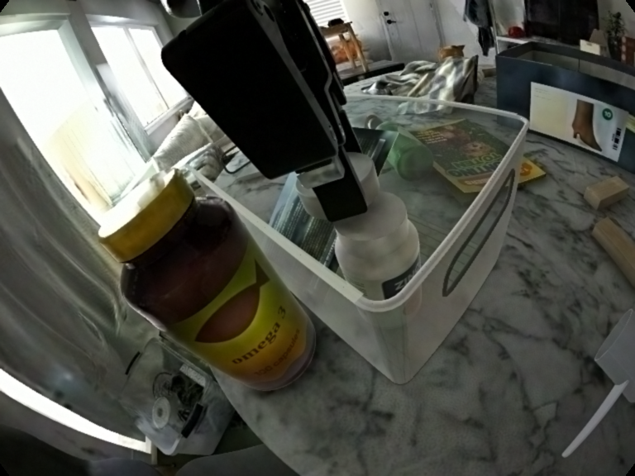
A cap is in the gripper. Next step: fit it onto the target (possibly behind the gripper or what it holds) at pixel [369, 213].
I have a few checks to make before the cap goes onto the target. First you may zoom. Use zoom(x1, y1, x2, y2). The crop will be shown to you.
zoom(210, 120, 420, 330)
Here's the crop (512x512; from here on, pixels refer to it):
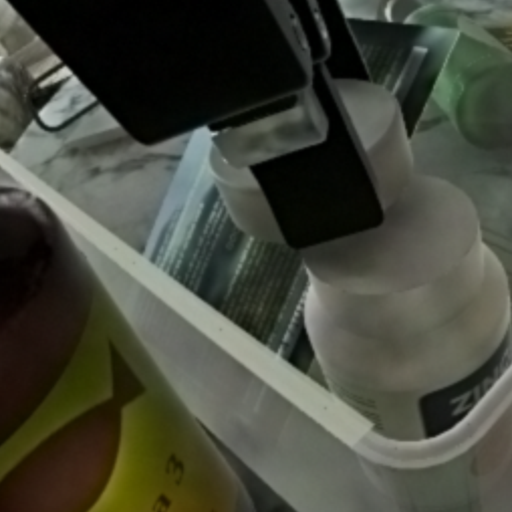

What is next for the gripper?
Move the cap 12.2 mm right and 20.0 mm towards the camera. Then push it straight on.

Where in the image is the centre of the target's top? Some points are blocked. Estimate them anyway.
(387, 228)

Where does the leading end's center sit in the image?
(319, 179)

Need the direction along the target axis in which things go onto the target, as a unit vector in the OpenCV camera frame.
[0.31, 0.69, 0.65]

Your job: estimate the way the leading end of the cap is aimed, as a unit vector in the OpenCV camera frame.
[0.33, 0.70, 0.64]

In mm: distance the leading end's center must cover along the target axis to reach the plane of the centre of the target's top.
4.3 mm

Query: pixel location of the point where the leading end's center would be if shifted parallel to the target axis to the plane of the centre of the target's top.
(323, 193)
